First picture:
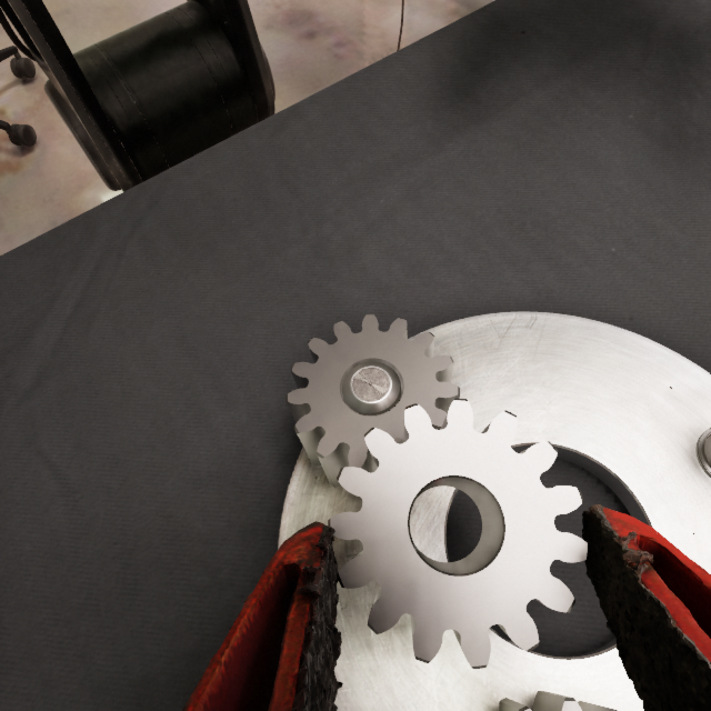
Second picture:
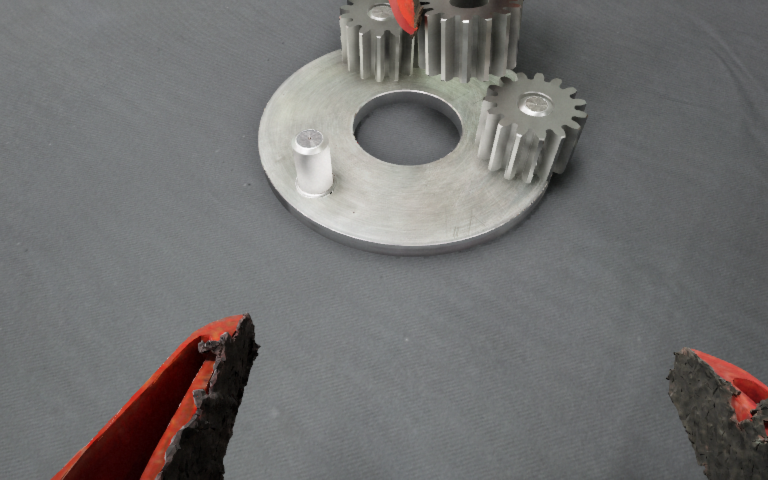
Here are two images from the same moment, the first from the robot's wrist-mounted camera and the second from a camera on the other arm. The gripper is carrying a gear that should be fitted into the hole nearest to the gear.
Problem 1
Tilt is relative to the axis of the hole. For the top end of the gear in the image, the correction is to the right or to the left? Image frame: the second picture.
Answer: right

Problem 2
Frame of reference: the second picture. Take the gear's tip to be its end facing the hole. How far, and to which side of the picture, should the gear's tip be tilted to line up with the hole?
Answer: 6° to the left

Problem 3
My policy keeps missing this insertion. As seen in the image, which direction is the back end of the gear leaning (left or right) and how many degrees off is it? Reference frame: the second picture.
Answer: Left, 6 degrees

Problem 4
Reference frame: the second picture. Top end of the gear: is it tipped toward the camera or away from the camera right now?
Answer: away

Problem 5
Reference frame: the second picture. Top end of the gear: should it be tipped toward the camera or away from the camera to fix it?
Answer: toward

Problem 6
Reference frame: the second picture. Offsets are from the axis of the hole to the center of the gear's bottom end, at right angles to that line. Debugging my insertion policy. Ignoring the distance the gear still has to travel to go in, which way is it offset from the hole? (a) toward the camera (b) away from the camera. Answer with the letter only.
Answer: b

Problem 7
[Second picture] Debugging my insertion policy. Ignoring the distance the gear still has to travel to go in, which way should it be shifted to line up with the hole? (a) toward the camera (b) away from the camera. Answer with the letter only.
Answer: a

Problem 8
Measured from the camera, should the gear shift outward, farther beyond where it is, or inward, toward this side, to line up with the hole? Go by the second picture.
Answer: Inward

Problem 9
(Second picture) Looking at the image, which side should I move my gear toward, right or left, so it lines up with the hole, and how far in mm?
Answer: Left, 24 mm

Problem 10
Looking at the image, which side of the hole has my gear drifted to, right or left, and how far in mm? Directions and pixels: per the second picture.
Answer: Right, 24 mm

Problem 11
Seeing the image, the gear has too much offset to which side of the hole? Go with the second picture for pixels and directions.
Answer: The right
